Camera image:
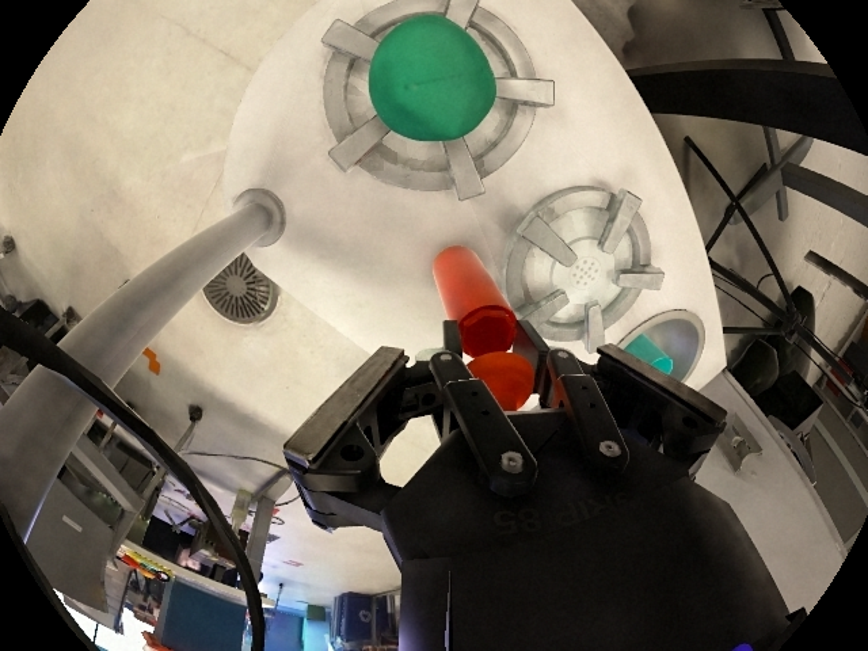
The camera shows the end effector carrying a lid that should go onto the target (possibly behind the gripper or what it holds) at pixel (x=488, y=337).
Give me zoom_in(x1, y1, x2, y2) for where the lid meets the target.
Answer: zoom_in(400, 240, 580, 420)
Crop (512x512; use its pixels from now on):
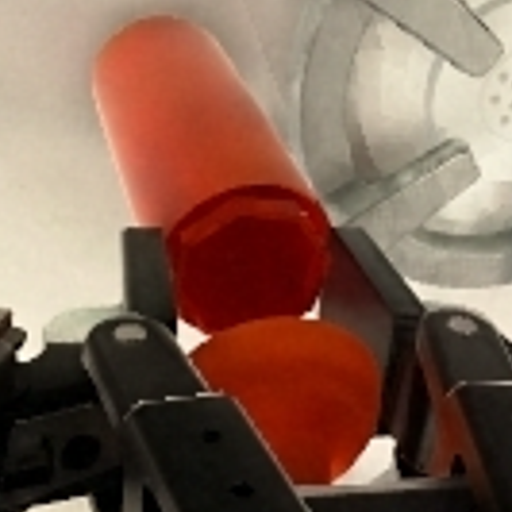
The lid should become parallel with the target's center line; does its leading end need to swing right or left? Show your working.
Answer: Leading end at (269, 402)
10 mm back along its center line: (279, 448)
If it were straight, that would be at (283, 448)
The difference has a component of 3.7 px left
At about 6.79 px/mm, that's 3.7 / 6.79 = 0.5 mm
Its back end leans asin(0.5 / 10) = 3° that way, so its leading end points right
=> left
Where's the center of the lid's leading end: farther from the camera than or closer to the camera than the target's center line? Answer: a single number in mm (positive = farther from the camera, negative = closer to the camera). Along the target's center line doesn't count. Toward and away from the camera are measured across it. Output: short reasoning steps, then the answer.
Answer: Leading end at (269, 402), target at (251, 277)
Gap along the axis ≈ 28.6 mm
Pushed straight on, it lands at (236, 292)
Its miss has a component of 9.4 px farther from the camera
Scale that way ≈ 4.41 px/mm
Offset = 9.4 / 4.41 = 2.1 mm
=> 2.1
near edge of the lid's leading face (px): (242, 319)
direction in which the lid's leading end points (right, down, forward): [-0.01, -0.56, 0.83]
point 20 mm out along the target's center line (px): (275, 350)
